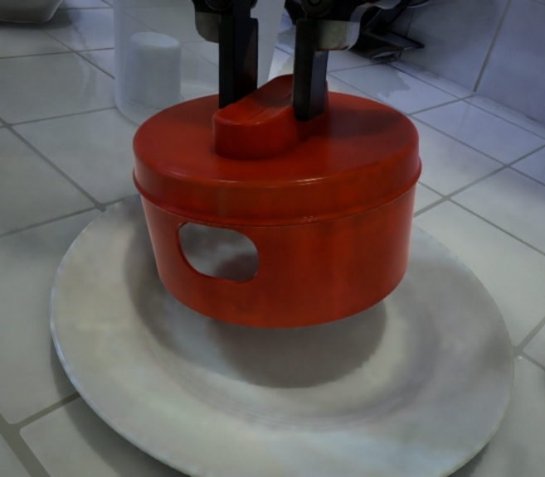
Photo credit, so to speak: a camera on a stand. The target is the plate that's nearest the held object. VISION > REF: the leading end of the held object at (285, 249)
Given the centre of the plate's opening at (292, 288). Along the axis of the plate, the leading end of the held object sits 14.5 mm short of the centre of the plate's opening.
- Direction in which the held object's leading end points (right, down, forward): [0.01, 0.87, 0.49]
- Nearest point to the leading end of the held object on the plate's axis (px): (298, 264)
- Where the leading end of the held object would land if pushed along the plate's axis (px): (279, 273)
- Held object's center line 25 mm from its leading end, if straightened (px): (295, 206)
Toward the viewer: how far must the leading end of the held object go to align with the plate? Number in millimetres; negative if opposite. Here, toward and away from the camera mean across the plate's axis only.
9.2
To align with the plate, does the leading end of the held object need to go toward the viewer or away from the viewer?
Toward
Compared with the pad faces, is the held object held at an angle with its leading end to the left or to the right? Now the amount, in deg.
2° right
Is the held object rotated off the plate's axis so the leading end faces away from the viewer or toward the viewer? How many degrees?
4° toward
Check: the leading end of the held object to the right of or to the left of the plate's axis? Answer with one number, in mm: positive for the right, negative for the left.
-7.5
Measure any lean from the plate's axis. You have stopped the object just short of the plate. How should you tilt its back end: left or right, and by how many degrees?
Right, 14°
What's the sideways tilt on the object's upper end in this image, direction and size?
Left, 14°
